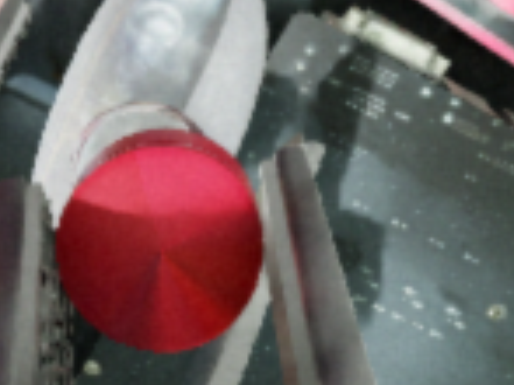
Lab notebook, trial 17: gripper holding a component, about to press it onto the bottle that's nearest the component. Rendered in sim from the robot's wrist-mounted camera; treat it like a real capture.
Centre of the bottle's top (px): [140, 201]
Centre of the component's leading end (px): [164, 224]
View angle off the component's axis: 12°
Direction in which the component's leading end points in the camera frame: [-0.06, -0.11, 0.99]
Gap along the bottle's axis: 25 mm
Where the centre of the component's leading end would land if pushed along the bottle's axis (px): [165, 176]
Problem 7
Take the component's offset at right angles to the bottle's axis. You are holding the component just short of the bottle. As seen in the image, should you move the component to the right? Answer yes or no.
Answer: No
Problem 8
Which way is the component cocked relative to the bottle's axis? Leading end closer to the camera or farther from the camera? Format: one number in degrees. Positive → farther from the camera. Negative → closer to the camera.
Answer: 8
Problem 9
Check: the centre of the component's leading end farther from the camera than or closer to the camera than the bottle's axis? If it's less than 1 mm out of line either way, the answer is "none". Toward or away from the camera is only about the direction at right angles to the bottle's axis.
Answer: Closer
